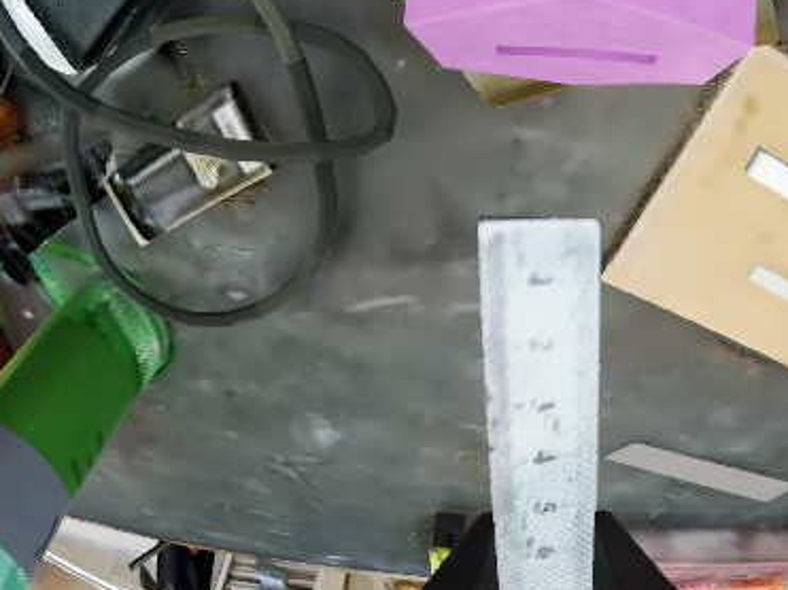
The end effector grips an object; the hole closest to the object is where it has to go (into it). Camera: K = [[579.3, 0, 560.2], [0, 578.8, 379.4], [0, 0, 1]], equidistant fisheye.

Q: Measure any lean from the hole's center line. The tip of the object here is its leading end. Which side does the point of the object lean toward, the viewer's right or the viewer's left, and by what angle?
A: The viewer's left, 4°

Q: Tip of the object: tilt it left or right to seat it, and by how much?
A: Right by 4°

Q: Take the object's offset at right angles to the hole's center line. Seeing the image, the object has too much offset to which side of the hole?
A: The left

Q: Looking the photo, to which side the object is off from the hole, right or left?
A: Left

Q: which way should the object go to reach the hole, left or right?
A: right
